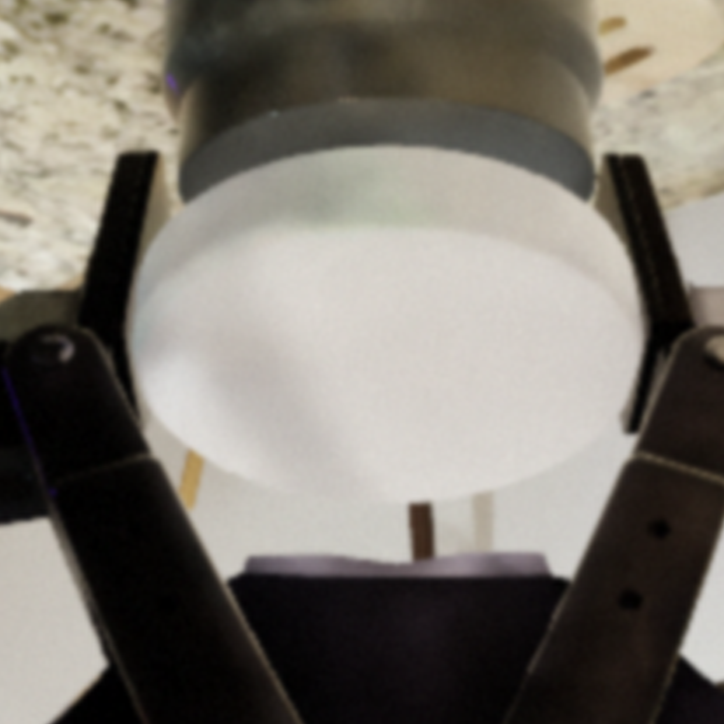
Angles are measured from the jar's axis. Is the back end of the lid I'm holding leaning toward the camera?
Yes.
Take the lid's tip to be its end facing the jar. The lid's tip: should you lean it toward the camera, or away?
toward
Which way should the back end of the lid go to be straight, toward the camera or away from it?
Away from the camera, by 18°.
